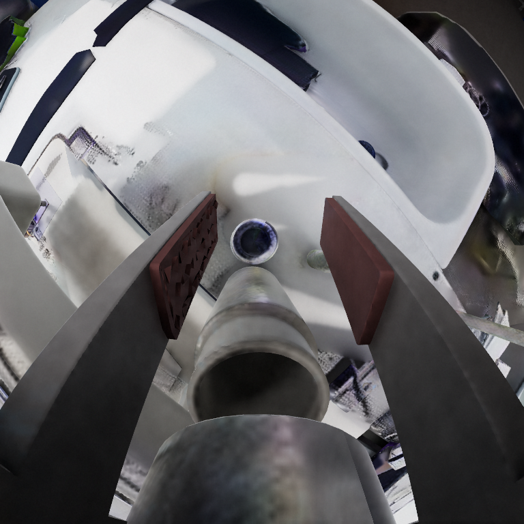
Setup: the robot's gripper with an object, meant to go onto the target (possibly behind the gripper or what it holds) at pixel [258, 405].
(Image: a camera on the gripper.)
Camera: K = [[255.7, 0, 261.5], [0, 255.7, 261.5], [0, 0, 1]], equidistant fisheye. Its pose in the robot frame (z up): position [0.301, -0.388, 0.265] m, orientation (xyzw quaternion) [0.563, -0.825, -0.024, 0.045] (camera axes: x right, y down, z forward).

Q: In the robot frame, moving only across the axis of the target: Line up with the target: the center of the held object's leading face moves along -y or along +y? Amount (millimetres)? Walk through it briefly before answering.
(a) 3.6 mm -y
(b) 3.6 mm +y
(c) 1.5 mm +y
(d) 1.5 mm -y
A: Move right ≈ 0.4 mm, along [-0.32, -0.95, 0.00]
Move to the far side ≈ -10.0 mm, along [-0.95, 0.32, 0.00]
y: 0.4 × -0.95 + -10.0 × 0.32 = -3.6 mm
Answer: a

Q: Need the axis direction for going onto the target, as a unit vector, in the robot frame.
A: [0.00, 0.00, -1.00]

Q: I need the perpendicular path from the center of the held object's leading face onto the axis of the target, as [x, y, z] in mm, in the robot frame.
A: [9.3, -3.6, 0.0]

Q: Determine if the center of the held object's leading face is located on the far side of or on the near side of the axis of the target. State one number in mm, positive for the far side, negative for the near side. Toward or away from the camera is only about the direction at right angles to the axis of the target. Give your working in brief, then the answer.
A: Leading end at [263, 485], target at [258, 405]
Gap along the axis ≈ 30.0 mm
Pushed straight on, it lands at [259, 425]
Its miss has a component of 19.3 px to the far side
Scale that way ≈ 1.93 px/mm
Offset = 19.3 / 1.93 = 10.0 mm
Answer: 10.0

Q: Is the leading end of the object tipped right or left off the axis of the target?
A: Right

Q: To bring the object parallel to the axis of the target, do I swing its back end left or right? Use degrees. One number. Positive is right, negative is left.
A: 4

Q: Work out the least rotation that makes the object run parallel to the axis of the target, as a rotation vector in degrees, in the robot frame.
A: [4, 0, 0]

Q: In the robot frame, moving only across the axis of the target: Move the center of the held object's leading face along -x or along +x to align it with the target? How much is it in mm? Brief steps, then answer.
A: Move right ≈ 0.4 mm, along [-0.32, -0.95, 0.00]
Move to the far side ≈ -10.0 mm, along [-0.95, 0.32, 0.00]
x: 0.4 × -0.32 + -10.0 × -0.95 = 9.4 mm
Answer: 9.4 mm +x

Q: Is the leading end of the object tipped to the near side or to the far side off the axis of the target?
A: Near side

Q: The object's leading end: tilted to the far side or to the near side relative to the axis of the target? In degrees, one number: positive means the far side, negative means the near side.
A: -2
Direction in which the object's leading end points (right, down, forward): [0.02, -0.13, 0.99]
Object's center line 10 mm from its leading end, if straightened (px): [264, 512]
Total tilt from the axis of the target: 4 degrees
